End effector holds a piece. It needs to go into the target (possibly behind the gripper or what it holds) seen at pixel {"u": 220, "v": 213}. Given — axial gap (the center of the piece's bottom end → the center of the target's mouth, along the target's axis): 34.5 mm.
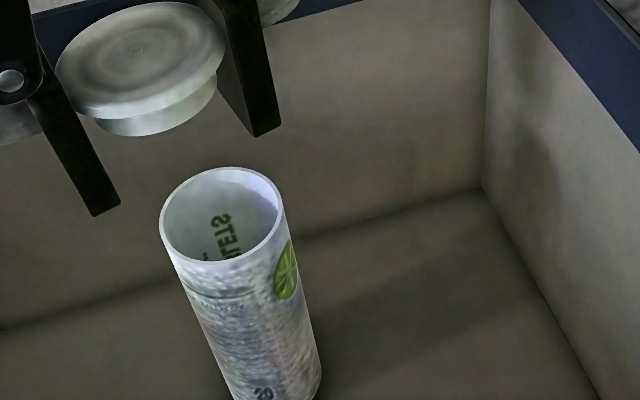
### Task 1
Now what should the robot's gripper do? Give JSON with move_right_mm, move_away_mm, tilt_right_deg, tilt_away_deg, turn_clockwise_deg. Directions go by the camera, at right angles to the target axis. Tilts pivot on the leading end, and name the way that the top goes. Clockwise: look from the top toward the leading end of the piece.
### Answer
{"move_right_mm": 4.9, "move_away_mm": -8.1, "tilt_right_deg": 2, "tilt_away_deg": -4, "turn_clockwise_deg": 0}
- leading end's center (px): (154, 91)
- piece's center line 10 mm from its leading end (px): (138, 53)
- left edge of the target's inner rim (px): (163, 233)
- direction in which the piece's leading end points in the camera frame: [0.17, 0.68, 0.72]
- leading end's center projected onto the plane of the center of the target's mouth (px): (192, 196)
